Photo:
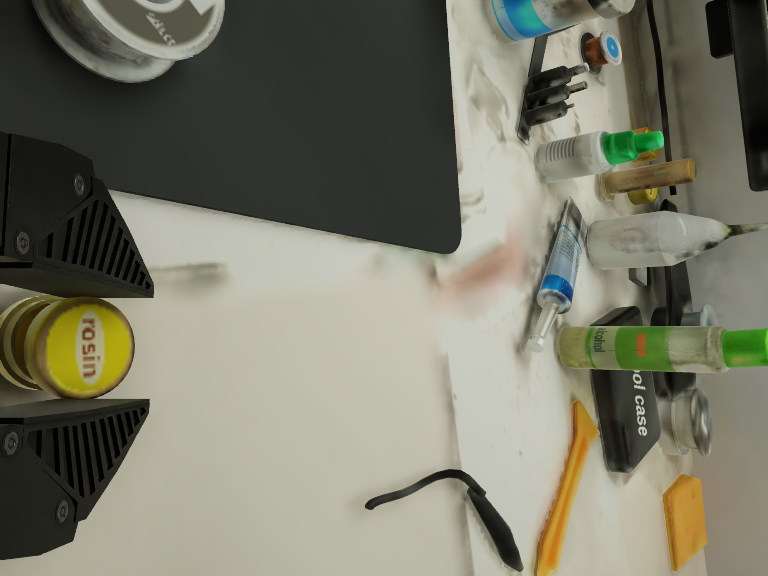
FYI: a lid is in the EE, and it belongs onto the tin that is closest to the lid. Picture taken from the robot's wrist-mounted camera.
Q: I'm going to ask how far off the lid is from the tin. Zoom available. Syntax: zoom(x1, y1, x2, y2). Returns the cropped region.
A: zoom(0, 250, 210, 460)
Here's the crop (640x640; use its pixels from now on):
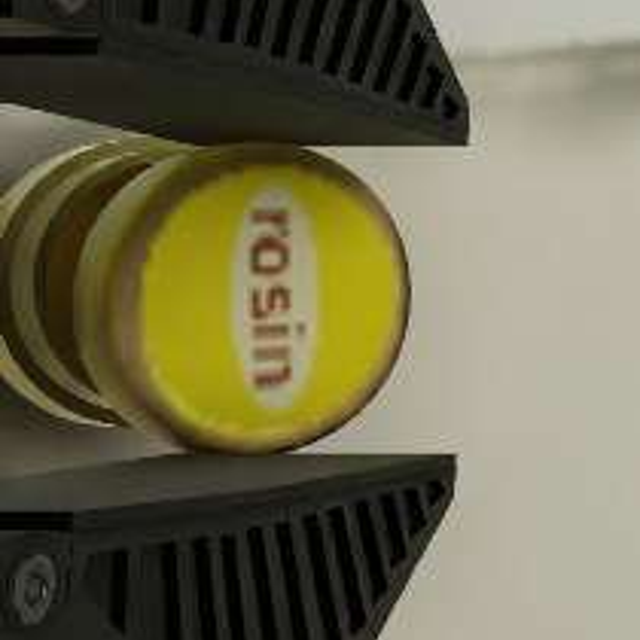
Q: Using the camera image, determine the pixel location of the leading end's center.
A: (232, 298)
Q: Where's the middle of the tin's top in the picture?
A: (175, 279)
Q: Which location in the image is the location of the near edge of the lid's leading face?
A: (71, 309)
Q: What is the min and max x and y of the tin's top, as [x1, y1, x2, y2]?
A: [32, 147, 306, 412]
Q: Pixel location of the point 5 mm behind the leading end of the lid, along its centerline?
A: (257, 298)
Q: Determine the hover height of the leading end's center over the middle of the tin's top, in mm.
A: 13 mm
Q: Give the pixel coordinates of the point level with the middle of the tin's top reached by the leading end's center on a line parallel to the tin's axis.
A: (178, 301)
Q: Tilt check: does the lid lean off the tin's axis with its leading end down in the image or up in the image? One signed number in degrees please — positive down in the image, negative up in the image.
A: -1.0
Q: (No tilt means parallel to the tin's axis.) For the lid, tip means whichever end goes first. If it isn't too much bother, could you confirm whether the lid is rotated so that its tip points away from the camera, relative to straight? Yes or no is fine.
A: No
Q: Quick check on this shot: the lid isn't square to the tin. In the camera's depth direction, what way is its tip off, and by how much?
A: Toward the camera, 3.4°
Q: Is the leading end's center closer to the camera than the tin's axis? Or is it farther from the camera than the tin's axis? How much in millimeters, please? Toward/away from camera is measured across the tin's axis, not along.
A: 0 mm
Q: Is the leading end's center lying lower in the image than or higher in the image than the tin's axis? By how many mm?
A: Lower, 2 mm
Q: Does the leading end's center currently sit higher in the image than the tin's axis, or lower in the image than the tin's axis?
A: Lower
